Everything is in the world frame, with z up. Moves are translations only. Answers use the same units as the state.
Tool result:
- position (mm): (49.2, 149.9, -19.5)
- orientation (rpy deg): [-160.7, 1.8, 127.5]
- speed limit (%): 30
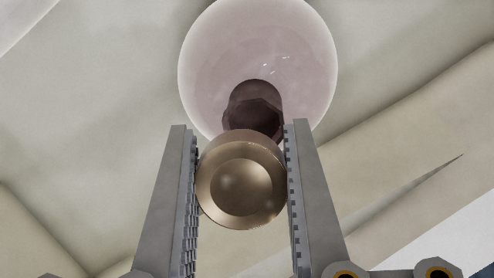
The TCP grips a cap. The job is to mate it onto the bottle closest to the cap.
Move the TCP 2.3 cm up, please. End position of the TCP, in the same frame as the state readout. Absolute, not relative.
(49.2, 149.9, 3.5)
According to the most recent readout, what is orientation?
[-160.7, 1.8, 127.5]
